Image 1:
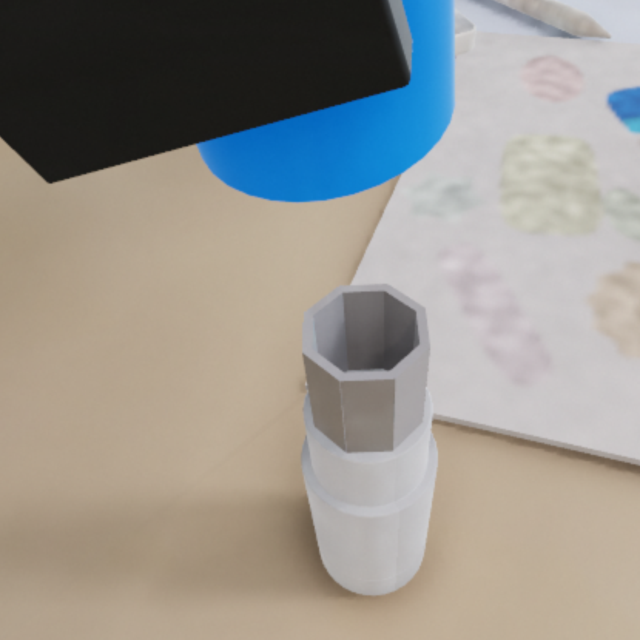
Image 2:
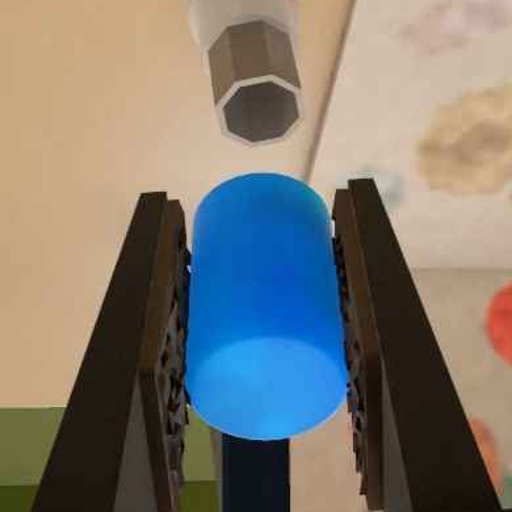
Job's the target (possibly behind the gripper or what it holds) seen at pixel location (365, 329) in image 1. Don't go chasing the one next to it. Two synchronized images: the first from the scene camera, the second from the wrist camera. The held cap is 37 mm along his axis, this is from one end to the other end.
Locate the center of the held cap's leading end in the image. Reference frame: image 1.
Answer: [324, 112]

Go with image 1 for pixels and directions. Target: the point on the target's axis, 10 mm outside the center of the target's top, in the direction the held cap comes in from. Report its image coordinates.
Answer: [363, 278]

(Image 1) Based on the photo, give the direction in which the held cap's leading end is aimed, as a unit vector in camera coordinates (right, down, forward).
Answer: [0.16, 0.53, 0.83]

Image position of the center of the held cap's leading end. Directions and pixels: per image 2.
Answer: [261, 227]

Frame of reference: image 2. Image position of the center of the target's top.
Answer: [261, 112]

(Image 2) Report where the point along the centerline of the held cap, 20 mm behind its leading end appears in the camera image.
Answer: [264, 307]

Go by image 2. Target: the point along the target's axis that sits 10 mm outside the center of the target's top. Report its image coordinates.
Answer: [267, 144]

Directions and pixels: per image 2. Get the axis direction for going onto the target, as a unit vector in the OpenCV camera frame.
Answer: [-0.14, -0.67, 0.73]

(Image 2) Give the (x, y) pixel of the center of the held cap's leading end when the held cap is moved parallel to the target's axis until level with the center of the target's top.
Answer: [241, 103]

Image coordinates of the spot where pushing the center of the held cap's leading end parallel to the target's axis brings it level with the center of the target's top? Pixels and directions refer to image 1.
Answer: [342, 349]

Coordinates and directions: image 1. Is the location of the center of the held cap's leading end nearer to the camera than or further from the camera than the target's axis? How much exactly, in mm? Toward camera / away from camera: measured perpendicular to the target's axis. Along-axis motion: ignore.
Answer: 3.3 mm nearer

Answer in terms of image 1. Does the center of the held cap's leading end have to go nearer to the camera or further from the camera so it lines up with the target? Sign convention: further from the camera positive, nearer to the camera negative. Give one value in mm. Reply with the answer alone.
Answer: 3.3

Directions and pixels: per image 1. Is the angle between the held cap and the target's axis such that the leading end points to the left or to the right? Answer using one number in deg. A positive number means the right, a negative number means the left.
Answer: 7

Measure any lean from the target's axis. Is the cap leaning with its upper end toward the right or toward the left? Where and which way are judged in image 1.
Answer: Its upper end is leaning toward the left.

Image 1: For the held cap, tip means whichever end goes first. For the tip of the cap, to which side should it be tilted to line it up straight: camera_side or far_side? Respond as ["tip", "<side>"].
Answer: ["tip", "camera_side"]

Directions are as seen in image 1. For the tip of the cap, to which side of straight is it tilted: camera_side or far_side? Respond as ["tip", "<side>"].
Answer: ["tip", "far_side"]
